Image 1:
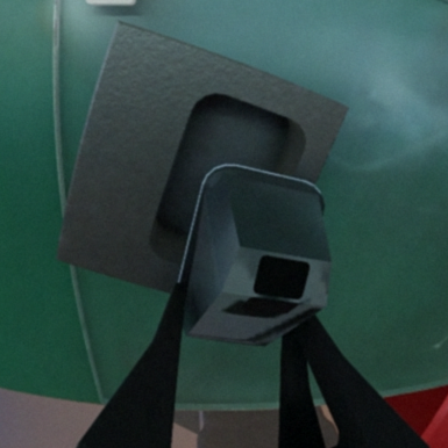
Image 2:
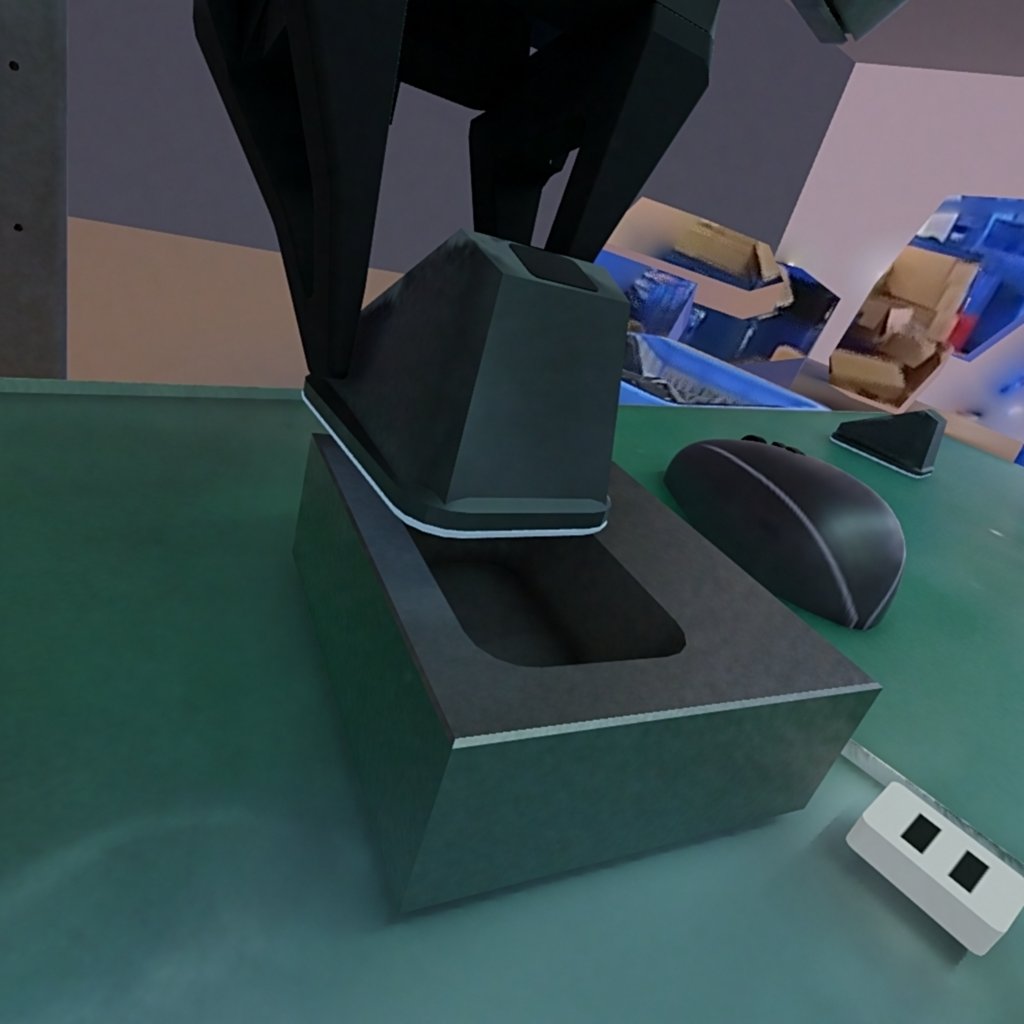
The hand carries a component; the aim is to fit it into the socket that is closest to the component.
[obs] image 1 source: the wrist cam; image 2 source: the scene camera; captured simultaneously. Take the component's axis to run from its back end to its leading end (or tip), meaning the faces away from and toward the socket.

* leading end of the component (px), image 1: (243, 256)
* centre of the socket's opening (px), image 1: (224, 193)
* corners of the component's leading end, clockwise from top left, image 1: (208, 157), (328, 185), (271, 329), (170, 315)
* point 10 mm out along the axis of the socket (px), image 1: (227, 203)
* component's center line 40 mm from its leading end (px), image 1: (258, 327)
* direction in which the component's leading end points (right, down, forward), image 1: [-0.12, -0.37, 0.92]
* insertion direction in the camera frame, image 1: [-0.14, -0.35, 0.93]
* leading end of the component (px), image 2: (441, 457)
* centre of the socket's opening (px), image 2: (518, 547)
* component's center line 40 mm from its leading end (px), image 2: (489, 261)
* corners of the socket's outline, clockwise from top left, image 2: (369, 463), (537, 476), (707, 653), (486, 672)
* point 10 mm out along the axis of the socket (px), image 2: (532, 504)
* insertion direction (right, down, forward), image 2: [-0.27, 0.87, 0.42]
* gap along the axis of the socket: 10.8 mm
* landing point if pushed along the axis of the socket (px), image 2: (430, 501)
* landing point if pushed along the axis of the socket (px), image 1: (240, 242)
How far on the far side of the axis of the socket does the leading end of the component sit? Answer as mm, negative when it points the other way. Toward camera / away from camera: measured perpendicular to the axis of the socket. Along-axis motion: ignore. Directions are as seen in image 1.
22.4
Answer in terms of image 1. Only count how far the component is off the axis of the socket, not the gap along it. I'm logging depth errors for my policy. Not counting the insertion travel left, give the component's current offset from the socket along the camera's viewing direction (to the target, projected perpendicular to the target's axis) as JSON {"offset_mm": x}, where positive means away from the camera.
{"offset_mm": 22.4}
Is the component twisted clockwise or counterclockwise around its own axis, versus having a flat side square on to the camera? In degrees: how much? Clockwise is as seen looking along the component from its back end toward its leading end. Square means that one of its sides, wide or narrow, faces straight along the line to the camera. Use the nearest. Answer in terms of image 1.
clockwise, 25°
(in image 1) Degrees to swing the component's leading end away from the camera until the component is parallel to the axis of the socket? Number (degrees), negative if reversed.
1
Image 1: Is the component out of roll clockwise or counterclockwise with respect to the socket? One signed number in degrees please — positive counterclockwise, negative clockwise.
6
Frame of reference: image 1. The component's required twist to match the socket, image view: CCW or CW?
CW
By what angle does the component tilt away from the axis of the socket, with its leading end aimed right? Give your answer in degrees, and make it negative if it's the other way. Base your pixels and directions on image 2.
1
